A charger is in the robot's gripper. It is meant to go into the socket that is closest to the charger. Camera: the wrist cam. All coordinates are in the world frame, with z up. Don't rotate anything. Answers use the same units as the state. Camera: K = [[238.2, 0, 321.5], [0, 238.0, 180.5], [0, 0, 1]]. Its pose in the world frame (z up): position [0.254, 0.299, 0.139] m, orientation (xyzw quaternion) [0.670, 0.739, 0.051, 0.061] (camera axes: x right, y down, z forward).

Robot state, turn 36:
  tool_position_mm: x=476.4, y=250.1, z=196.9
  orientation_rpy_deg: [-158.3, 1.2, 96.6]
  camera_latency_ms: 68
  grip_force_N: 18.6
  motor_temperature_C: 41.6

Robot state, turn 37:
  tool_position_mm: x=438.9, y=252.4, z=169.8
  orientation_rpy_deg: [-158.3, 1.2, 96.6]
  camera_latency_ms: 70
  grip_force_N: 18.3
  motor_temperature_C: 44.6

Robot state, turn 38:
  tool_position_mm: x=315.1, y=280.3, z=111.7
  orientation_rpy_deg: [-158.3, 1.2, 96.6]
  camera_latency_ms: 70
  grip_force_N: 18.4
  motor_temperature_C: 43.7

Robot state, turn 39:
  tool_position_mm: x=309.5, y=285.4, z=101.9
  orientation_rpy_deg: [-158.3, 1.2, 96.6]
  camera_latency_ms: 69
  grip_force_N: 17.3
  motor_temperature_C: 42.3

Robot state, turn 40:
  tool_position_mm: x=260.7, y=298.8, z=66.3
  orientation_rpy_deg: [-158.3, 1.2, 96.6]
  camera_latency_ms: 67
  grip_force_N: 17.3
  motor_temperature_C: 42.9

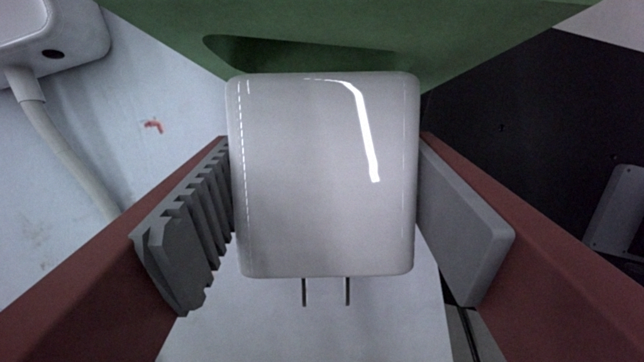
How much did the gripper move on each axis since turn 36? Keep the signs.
x=-215.7, y=48.7, z=-130.6
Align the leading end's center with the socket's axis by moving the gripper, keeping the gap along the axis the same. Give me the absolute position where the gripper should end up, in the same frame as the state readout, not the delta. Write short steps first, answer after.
Now at x=260.7, y=298.8, z=66.3
Move by x=0.0, y=-3.9, z=-2.7
x: 260.7 + 0.0 = 260.7
y: 298.8 - 3.9 = 294.9
z: 66.3 - 2.7 = 63.6
=> x=260.7, y=294.9, z=63.6
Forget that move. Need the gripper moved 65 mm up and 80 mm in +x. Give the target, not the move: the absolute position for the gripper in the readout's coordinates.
x=340.7, y=298.8, z=131.3
